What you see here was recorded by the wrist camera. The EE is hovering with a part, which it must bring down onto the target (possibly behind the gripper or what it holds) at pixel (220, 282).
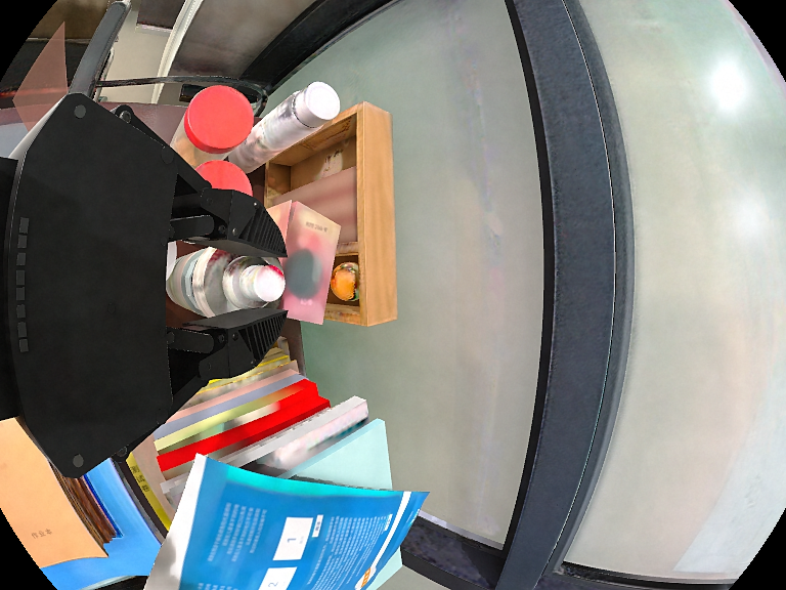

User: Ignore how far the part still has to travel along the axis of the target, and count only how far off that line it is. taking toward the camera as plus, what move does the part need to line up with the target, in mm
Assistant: -3.6 mm
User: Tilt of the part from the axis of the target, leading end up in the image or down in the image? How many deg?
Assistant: 0 deg
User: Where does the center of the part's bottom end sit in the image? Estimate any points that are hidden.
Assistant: [233, 282]
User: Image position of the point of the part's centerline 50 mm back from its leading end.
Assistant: [265, 283]
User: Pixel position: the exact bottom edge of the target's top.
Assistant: [220, 316]
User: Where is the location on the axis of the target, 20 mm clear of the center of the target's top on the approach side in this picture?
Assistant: [228, 283]
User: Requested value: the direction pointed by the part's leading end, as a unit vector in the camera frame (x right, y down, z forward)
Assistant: [-0.78, -0.04, 0.62]
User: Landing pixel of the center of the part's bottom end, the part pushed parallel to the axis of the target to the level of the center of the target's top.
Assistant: [216, 281]
